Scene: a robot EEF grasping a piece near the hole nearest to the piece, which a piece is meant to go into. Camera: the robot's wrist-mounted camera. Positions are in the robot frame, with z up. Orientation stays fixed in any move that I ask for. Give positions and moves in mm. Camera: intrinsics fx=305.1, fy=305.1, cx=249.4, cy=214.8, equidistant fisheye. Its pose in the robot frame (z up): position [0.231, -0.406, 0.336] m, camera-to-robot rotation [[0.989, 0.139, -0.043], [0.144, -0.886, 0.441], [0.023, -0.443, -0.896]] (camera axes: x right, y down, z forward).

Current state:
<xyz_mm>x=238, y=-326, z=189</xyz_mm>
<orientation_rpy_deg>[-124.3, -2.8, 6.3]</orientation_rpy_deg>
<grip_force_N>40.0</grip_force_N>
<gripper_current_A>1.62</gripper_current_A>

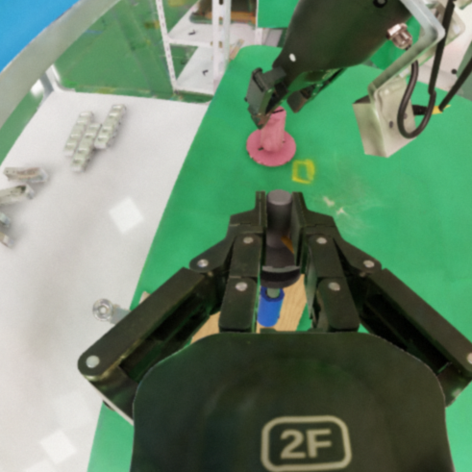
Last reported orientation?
[-124.3, -2.8, 6.3]
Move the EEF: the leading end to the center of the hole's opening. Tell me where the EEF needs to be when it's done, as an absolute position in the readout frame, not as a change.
x=238, y=-324, z=182
